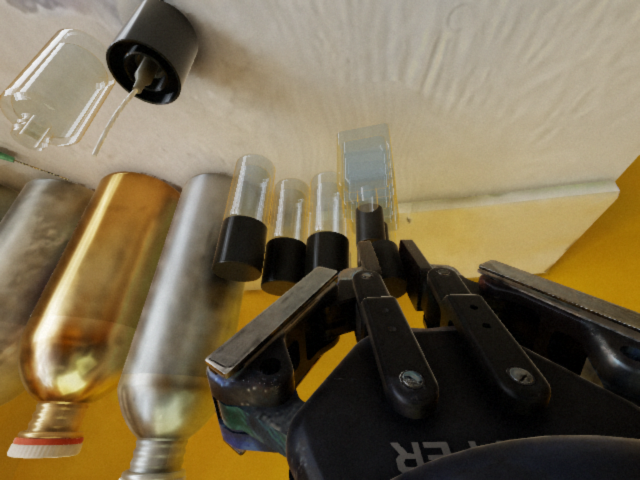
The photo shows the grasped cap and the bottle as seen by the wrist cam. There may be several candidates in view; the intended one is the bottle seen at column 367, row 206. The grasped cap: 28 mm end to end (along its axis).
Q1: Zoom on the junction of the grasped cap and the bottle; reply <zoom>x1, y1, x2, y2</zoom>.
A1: <zoom>300, 180, 450, 330</zoom>
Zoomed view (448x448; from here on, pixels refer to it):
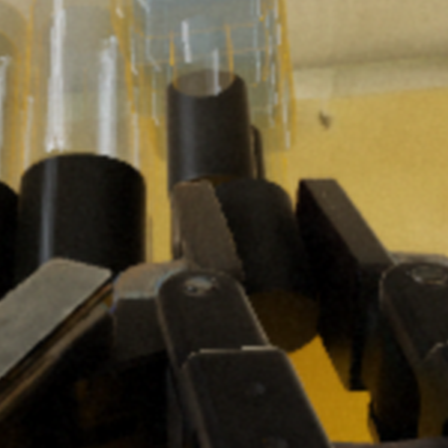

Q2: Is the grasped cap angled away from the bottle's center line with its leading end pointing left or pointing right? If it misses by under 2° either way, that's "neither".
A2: left

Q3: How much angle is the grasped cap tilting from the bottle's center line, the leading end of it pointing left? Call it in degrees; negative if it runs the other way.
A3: 6

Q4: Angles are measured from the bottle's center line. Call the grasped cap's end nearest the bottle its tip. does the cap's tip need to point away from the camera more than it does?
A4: no

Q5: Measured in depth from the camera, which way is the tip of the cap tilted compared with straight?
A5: Away from the camera

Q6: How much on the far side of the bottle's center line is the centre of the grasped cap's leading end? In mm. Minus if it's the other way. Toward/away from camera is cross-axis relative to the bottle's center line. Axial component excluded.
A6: 6.5

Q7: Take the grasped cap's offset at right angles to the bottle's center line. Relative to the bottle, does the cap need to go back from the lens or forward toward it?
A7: Forward toward the lens, 6.5 mm.
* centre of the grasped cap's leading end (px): [243, 214]
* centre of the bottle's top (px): [202, 79]
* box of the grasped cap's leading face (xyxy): [193, 177, 293, 248]
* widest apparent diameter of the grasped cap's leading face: 100 px
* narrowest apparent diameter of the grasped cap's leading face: 68 px
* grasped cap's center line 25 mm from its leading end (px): [266, 315]
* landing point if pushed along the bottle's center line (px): [233, 95]
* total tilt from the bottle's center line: 17°
